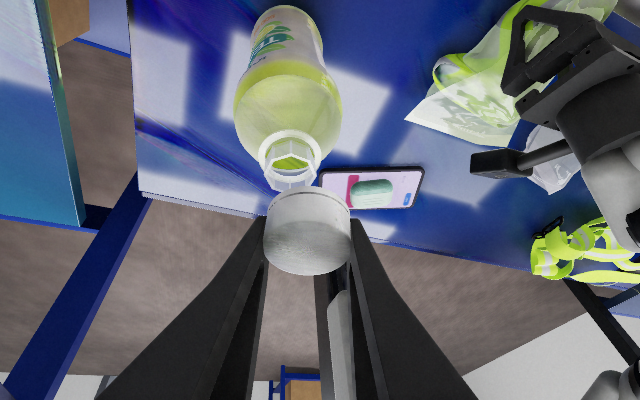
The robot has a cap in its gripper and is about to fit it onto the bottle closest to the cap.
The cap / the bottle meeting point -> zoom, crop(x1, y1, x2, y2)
crop(190, 110, 370, 290)
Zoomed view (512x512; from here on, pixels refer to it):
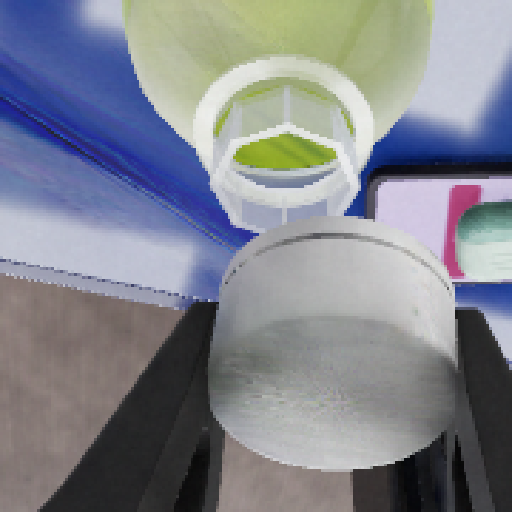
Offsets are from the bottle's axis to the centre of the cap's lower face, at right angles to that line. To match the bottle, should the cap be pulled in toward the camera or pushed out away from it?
Pushed out
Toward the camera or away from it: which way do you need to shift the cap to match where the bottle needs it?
Away
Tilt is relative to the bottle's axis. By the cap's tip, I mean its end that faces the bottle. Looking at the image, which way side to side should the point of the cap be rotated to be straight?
Left
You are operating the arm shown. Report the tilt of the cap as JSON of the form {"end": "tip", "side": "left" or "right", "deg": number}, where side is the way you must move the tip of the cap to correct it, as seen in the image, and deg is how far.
{"end": "tip", "side": "left", "deg": 5}
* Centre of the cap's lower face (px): [337, 305]
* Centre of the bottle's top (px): [285, 185]
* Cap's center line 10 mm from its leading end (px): [335, 364]
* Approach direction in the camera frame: [-0.08, -0.68, 0.73]
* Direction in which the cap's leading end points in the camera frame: [0.00, -0.68, 0.73]
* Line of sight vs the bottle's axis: 38°
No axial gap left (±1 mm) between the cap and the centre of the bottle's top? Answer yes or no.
No
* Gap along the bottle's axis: 34 mm
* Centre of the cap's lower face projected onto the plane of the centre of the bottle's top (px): [327, 153]
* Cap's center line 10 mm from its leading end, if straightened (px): [341, 363]
